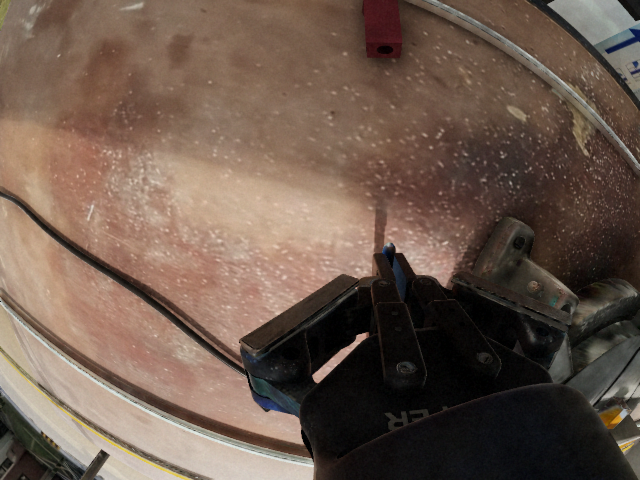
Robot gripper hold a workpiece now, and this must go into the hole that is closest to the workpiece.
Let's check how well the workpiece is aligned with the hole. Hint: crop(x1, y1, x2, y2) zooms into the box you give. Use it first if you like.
crop(200, 0, 550, 350)
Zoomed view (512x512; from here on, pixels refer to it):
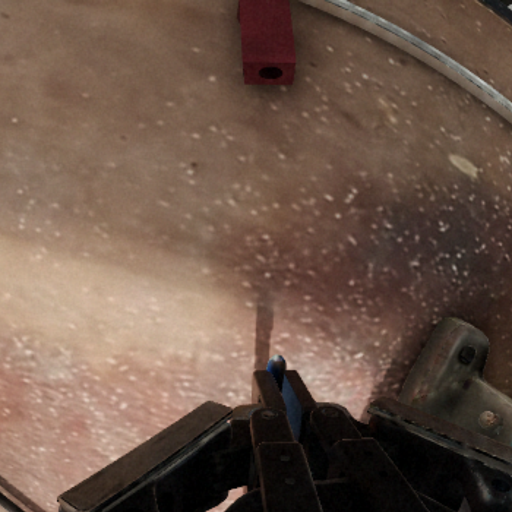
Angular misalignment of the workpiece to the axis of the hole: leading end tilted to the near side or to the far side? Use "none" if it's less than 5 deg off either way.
near side
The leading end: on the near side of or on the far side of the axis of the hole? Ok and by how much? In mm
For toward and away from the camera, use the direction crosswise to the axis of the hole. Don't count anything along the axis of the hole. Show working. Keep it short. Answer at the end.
Leading end at (278, 357), hole at (270, 73)
Gap along the axis ≈ 124.9 mm
Pushed straight in, it lands at (275, 72)
Its miss has a component of 0.1 px to the near side
Scale that way ≈ 1.17 px/mm
Offset = 0.1 / 1.17 = 0.1 mm
Final answer: near side, 0.1 mm
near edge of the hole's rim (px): (270, 66)
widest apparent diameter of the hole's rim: 24 px
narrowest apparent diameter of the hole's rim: 12 px
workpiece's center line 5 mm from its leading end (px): (276, 368)
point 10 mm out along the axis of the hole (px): (271, 91)
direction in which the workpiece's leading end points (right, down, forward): [-0.03, -0.83, -0.56]
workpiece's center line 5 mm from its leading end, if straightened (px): (277, 370)
